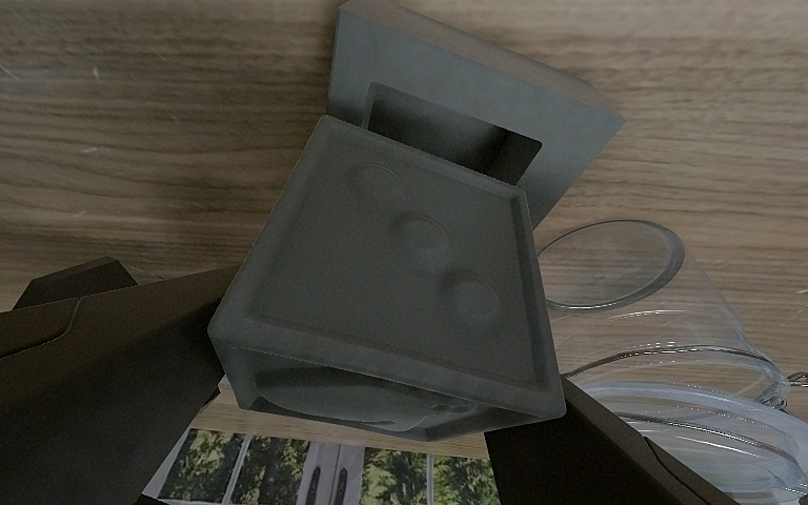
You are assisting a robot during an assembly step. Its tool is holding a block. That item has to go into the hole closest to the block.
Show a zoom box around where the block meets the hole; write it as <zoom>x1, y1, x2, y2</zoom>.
<zoom>260, 5, 760, 505</zoom>
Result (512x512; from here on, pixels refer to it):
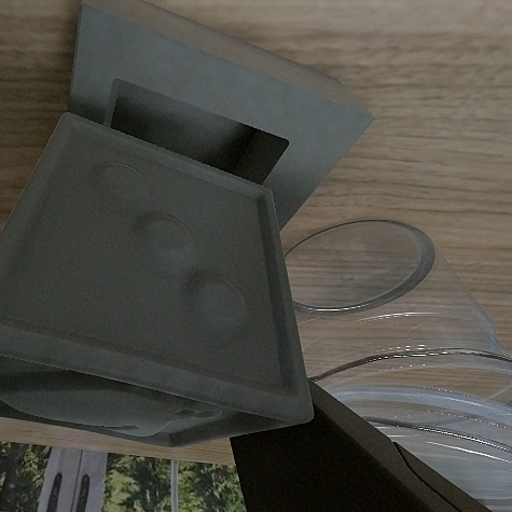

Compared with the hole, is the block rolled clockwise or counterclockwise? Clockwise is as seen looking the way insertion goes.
clockwise

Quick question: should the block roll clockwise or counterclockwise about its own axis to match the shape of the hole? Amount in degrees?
counterclockwise, 3 degrees

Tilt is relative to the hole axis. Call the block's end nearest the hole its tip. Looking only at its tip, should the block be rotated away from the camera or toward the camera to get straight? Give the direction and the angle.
Away from the camera, 6°

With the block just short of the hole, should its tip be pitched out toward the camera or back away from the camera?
Back away from the camera

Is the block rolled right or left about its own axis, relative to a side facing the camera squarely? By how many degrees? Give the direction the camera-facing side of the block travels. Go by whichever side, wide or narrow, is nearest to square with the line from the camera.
right, 12 degrees

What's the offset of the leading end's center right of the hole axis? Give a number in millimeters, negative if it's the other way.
-9.2

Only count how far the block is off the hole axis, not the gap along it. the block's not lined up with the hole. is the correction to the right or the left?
to the right

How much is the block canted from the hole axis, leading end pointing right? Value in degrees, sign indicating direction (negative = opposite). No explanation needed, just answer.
1

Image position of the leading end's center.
[140, 221]

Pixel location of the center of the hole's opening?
[172, 187]

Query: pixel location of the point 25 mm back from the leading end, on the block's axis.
[128, 291]

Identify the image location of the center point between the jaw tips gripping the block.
[133, 312]

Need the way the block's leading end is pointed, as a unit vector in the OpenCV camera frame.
[0.11, -0.78, 0.61]

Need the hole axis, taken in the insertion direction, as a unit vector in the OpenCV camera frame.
[0.09, -0.71, 0.69]

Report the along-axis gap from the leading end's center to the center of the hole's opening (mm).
20.9 mm

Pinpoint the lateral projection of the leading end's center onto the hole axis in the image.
[170, 225]

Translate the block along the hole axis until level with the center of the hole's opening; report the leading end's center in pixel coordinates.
[147, 183]

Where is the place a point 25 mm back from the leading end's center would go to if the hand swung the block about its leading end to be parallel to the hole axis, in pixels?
[130, 285]
